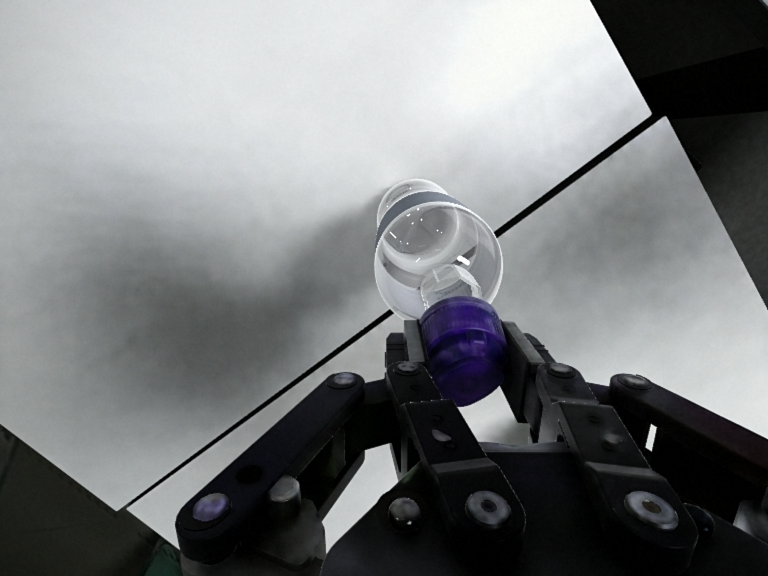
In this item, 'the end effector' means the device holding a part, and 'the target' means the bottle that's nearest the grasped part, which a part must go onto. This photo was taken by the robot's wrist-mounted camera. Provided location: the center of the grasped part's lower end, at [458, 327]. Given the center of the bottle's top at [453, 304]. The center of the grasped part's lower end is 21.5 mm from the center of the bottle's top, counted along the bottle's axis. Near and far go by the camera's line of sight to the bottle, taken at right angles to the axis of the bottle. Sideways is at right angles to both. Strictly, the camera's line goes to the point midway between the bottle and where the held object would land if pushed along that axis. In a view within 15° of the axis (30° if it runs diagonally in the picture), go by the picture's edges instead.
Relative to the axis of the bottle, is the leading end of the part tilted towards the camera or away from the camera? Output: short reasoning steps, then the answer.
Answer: If it were straight, the part would be seen about 27° from end-on
It's seen about 44° from end-on
Its tail end leans 44 - 27 = 17° away from the camera, so its leading end points towards the camera
Final answer: Towards
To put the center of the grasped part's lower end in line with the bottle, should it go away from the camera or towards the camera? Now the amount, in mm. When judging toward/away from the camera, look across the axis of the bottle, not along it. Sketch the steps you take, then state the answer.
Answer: Leading end at [458, 327], bottle at [453, 304]
Gap along the axis ≈ 21.5 mm
Pushed straight on, it lands at [449, 306]
Its miss has a component of 0.1 px away from the camera
Scale that way ≈ 2.09 px/mm
Offset = 0.1 / 2.09 = 0.0 mm
Final answer: 0.0 mm
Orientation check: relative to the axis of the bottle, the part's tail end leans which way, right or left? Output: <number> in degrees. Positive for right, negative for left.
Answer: -8
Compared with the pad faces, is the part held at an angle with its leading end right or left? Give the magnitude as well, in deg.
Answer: 0°
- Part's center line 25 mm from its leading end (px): [467, 377]
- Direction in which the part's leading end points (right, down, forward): [0.01, -0.62, 0.79]
